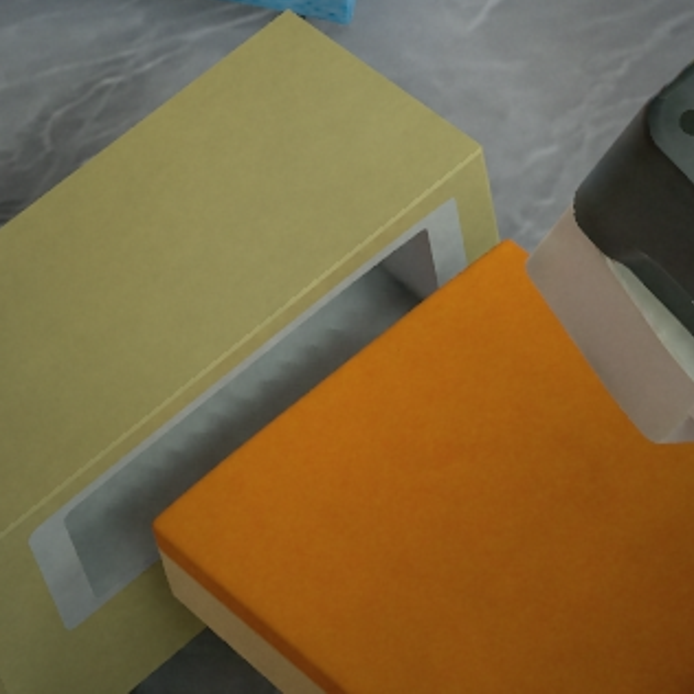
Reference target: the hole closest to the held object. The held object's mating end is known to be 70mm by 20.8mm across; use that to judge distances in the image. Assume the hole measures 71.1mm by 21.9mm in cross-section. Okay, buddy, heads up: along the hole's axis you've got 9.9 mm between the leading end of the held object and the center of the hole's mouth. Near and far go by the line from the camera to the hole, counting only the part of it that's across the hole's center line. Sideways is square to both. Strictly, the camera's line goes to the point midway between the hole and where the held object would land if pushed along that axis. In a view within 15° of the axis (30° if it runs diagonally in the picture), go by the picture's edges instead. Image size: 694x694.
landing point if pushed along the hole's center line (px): (293, 374)
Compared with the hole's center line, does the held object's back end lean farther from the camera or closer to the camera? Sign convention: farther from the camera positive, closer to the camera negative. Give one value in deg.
1
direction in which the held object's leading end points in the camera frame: [-0.66, -0.53, 0.54]
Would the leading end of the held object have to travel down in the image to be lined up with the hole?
yes
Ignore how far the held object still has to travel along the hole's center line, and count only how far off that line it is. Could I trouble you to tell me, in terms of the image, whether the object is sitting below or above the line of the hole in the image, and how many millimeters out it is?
Above, 7.1 mm
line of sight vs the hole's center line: 57°
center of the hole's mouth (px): (261, 410)
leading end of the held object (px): (337, 410)
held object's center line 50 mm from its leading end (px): (574, 610)
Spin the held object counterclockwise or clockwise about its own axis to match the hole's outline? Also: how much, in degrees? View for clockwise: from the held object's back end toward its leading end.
counterclockwise, 1°
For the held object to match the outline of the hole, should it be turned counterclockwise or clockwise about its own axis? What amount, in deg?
counterclockwise, 1°
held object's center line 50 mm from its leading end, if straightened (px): (577, 602)
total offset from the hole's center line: 0.0071 m
